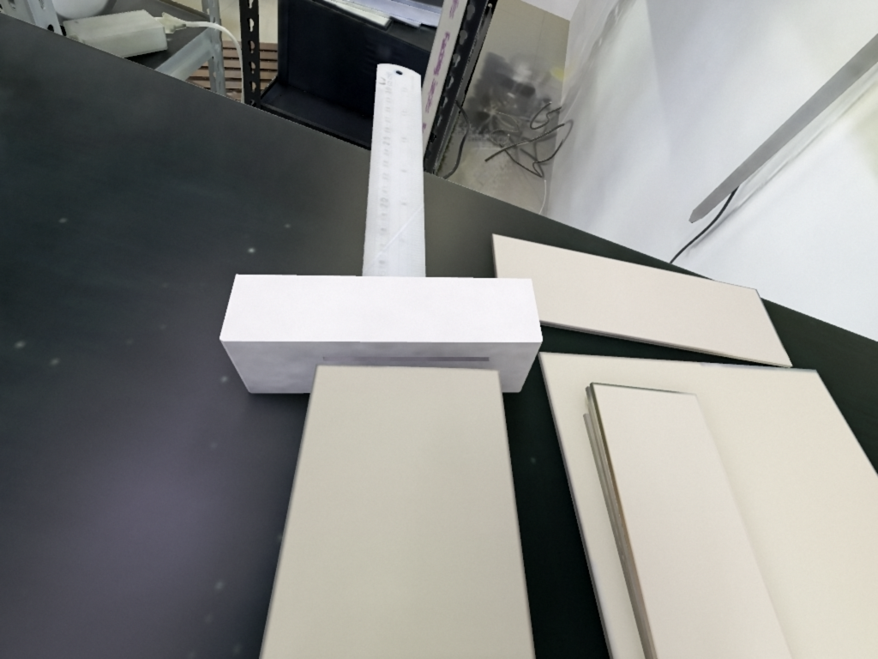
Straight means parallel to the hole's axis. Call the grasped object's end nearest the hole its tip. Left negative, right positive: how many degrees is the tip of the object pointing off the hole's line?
1.5°
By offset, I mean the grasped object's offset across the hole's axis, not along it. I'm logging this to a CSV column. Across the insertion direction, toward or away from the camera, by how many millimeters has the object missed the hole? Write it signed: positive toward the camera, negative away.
11.6
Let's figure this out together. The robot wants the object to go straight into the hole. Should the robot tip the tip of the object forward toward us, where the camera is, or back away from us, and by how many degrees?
Forward toward us, 7.8 degrees.
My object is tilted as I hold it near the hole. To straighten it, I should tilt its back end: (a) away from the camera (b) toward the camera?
a
